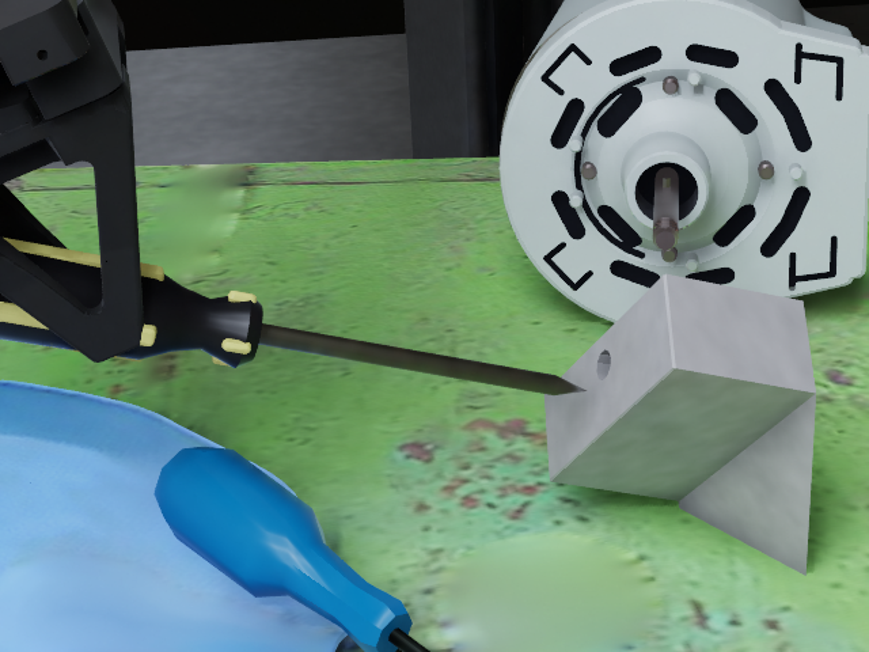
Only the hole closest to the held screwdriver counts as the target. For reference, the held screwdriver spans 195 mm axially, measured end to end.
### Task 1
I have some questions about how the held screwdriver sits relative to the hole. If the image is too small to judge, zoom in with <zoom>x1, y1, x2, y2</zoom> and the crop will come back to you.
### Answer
<zoom>480, 300, 640, 460</zoom>
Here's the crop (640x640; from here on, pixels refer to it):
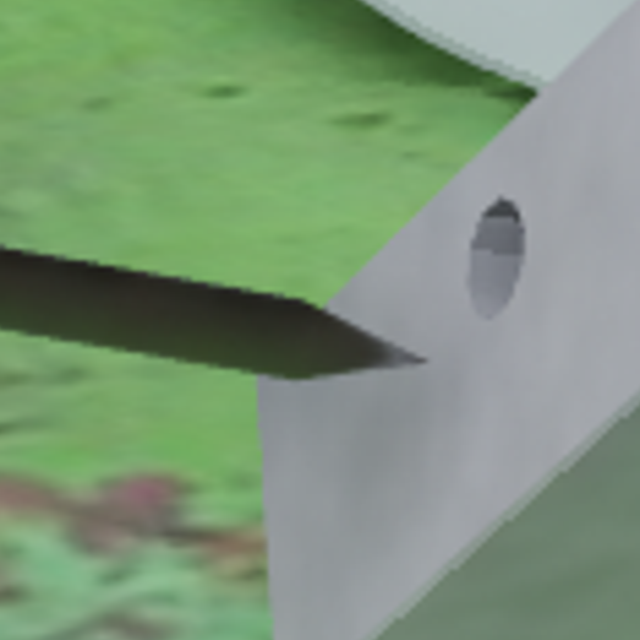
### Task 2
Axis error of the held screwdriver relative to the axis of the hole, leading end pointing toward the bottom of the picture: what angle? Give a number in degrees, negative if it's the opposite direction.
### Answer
0
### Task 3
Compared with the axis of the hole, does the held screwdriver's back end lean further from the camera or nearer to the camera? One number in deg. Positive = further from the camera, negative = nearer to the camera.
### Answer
6
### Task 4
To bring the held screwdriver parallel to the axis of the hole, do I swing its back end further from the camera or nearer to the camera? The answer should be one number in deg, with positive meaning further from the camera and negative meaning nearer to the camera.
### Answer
-6
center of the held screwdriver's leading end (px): [430, 362]
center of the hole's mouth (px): [495, 258]
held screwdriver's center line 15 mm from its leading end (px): [232, 328]
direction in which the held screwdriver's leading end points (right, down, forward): [0.95, 0.17, 0.26]
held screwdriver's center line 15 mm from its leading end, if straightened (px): [239, 330]
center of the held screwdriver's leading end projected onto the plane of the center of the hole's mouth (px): [489, 372]
